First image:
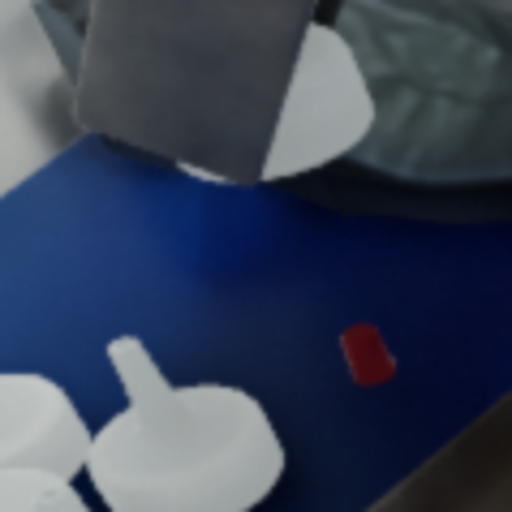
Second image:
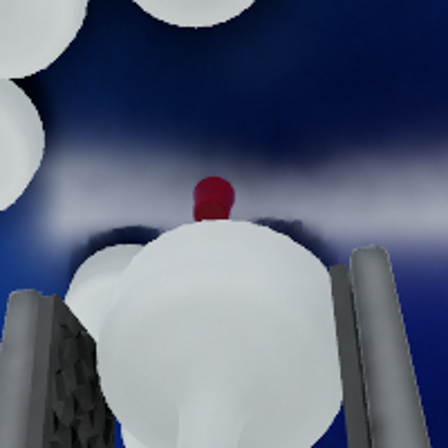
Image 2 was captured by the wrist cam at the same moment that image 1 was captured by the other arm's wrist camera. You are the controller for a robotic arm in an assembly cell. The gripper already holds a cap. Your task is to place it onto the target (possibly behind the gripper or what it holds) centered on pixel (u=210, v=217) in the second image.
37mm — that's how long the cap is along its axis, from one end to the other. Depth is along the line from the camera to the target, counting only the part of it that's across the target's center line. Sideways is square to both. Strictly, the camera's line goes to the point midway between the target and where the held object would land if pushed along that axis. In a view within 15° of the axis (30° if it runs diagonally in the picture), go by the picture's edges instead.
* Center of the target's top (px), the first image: (358, 333)
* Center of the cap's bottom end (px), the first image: (276, 130)
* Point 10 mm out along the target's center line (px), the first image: (341, 292)
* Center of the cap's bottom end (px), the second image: (227, 323)
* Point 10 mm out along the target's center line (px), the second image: (206, 241)
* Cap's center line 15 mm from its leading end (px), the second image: (216, 385)
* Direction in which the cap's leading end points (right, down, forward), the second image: [0.15, -0.41, 0.90]
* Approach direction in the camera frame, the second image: [0.11, -0.44, 0.89]
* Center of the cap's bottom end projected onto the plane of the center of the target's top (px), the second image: (238, 201)
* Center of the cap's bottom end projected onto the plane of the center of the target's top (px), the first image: (353, 316)

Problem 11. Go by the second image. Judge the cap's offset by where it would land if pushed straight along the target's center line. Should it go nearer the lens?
No

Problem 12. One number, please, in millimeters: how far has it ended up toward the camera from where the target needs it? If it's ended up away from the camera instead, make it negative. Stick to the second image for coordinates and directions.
+4 mm

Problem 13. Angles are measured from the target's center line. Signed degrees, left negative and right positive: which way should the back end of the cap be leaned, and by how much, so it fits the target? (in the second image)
+2°

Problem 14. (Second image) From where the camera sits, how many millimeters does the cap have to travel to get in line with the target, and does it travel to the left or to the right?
5 mm, to the left
